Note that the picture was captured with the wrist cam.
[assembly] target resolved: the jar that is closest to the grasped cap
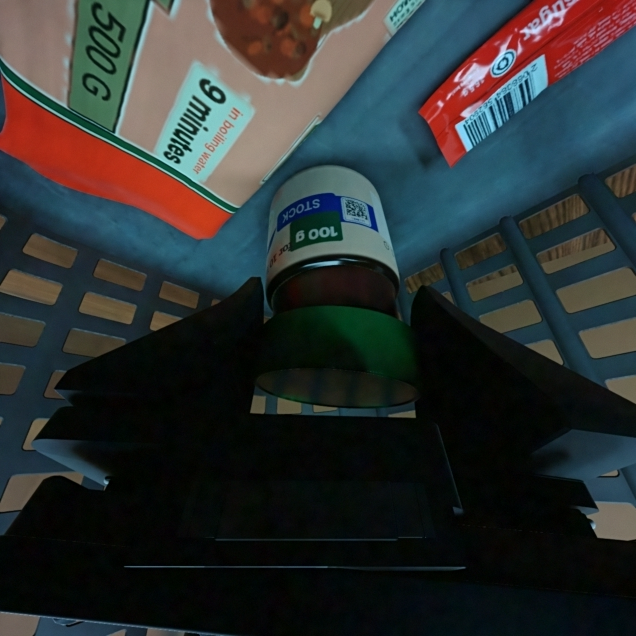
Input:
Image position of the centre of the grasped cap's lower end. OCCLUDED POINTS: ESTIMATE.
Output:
(337, 344)
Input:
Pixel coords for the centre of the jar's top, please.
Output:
(336, 336)
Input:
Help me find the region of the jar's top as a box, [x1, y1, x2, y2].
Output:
[272, 305, 400, 358]
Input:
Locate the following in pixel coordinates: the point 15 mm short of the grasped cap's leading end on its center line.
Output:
(335, 378)
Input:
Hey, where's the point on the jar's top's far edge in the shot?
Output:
(338, 357)
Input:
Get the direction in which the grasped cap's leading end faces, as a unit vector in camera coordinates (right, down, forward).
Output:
[0.09, -0.88, 0.46]
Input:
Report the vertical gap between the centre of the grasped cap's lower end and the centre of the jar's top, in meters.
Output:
0.0070
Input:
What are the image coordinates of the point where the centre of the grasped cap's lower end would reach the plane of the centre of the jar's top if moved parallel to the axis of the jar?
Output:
(336, 329)
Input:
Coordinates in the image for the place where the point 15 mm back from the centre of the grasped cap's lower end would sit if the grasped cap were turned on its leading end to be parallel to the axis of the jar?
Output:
(340, 379)
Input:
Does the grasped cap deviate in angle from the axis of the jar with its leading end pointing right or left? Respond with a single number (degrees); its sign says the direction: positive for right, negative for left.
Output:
8
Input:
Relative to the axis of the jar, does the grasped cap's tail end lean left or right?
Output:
Left
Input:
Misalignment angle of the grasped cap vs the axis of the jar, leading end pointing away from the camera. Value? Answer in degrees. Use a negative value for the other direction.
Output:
1
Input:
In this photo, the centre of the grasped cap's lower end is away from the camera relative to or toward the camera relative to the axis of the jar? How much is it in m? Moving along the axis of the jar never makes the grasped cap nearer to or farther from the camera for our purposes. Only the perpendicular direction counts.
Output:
0.0082 m toward
